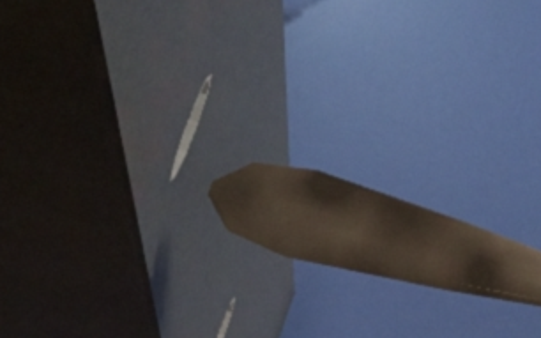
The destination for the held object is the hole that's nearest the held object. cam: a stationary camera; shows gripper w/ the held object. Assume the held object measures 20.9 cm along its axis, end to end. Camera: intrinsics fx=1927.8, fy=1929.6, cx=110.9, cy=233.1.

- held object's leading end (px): (210, 187)
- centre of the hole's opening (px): (191, 127)
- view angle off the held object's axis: 78.1°
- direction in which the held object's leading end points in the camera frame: [-0.93, -0.26, 0.25]
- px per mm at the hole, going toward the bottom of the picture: 10.2
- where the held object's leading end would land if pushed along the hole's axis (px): (164, 175)
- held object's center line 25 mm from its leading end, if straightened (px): (468, 257)
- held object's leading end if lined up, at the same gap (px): (236, 138)

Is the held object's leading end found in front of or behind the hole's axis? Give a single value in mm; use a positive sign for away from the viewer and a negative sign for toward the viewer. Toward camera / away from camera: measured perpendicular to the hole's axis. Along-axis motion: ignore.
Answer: -5.9

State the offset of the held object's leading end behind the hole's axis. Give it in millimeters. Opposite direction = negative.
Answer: -5.9

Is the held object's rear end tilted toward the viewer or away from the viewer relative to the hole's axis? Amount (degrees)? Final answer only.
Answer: toward, 0.5°
